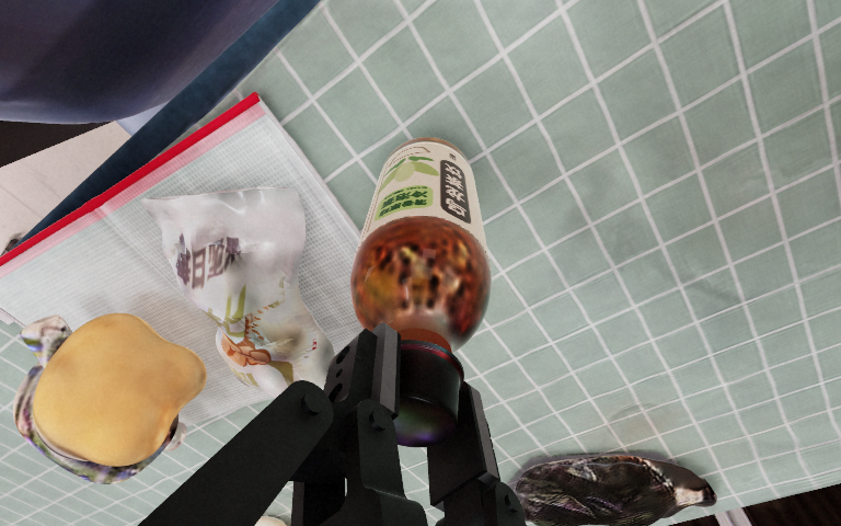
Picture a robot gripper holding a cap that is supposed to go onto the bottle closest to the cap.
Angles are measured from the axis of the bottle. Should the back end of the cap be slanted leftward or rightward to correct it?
It should be slanted rightward.
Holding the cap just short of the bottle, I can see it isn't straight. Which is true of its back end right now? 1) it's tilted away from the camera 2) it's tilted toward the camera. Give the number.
1
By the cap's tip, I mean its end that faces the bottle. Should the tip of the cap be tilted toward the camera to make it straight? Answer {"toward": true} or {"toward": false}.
{"toward": false}
